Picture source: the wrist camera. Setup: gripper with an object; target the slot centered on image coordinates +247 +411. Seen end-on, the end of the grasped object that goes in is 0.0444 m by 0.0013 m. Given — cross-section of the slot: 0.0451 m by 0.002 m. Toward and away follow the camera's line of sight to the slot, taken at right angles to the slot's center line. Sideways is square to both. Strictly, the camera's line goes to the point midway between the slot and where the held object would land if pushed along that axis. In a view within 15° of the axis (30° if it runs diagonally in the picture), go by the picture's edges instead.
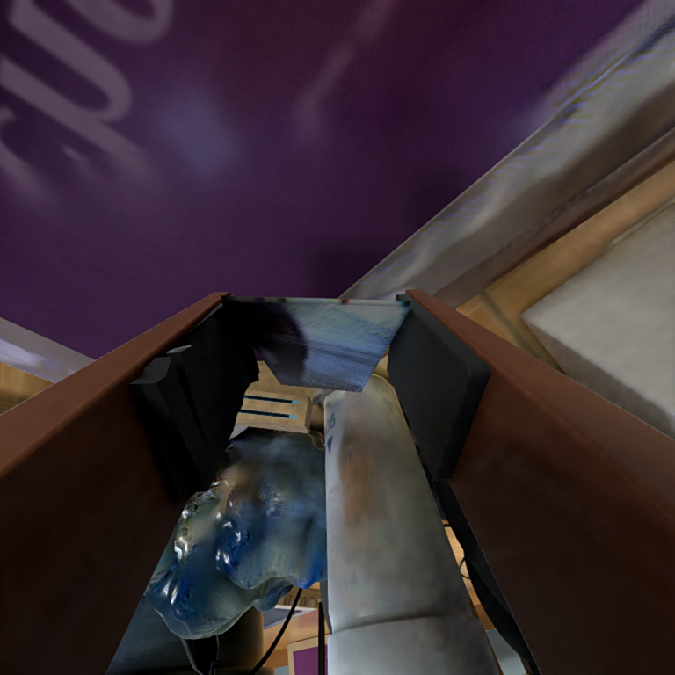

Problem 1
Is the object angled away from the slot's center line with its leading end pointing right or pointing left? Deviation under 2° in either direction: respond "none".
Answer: Right
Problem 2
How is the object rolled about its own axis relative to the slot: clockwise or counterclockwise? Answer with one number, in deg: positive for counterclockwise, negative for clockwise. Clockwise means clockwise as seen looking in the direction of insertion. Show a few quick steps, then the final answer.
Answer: Across its leading end, its midline runs from [281, 384] to [361, 391]
Matched to the slot, that would run from [281, 383] to [361, 392]
So it's rolled about 2° counterclockwise
So: 2
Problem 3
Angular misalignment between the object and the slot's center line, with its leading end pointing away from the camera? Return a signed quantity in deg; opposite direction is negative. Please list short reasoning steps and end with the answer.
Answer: If it were straight, the object would be seen about 17° from end-on
It's seen about 12° from end-on
Its rear end leans 17 - 12 = 5° toward the camera, so its leading end points away from the camera
So: 5
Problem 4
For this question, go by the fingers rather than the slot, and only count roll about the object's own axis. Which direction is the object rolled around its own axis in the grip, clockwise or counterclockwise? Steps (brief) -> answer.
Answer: Across its leading end, its midline runs from [281, 384] to [361, 391]
Square in the fingers, that would run from [280, 389] to [361, 386]
So it's rolled about 7° clockwise
So: Clockwise
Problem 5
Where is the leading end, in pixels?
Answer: [321, 388]
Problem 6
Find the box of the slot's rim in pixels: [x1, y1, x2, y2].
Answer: [206, 405, 289, 418]
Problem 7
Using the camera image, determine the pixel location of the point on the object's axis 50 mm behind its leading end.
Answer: [319, 358]
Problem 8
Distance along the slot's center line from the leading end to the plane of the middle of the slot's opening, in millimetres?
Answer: 3.4 mm
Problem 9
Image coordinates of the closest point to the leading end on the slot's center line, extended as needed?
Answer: [245, 410]
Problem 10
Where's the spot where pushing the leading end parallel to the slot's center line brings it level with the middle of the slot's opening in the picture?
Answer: [321, 389]
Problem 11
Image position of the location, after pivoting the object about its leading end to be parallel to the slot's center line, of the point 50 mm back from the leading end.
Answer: [319, 345]
